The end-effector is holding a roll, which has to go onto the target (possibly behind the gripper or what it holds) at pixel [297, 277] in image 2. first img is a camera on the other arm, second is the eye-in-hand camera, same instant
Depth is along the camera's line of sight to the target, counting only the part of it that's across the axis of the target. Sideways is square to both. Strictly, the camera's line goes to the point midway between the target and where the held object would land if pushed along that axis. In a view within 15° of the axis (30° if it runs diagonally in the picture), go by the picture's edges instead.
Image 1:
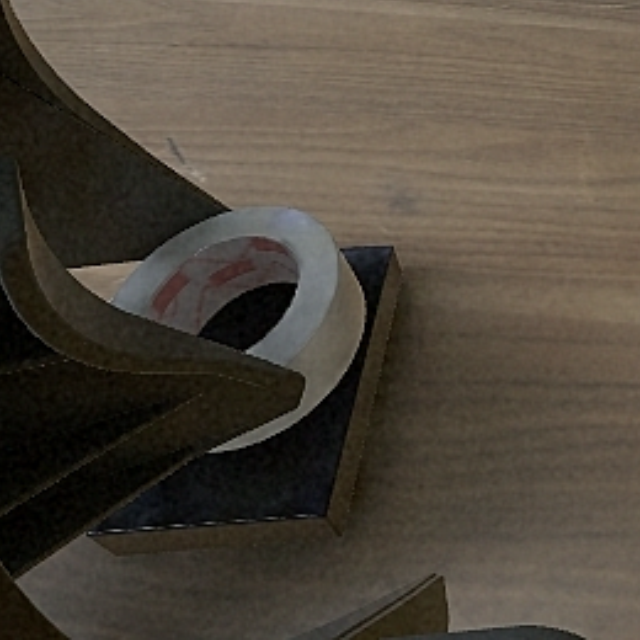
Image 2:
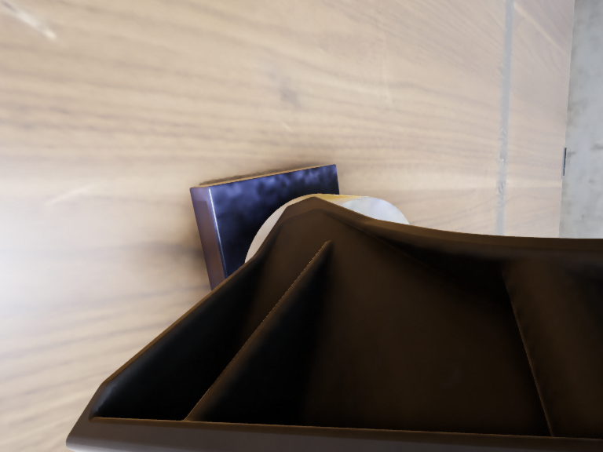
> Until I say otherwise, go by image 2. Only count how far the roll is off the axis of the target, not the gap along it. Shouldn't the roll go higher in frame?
No

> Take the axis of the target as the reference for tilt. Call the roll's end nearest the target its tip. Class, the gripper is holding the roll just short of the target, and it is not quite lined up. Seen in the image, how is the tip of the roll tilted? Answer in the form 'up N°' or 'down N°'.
up 3°

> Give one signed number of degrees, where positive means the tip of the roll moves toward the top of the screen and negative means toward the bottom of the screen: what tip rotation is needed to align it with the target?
-3
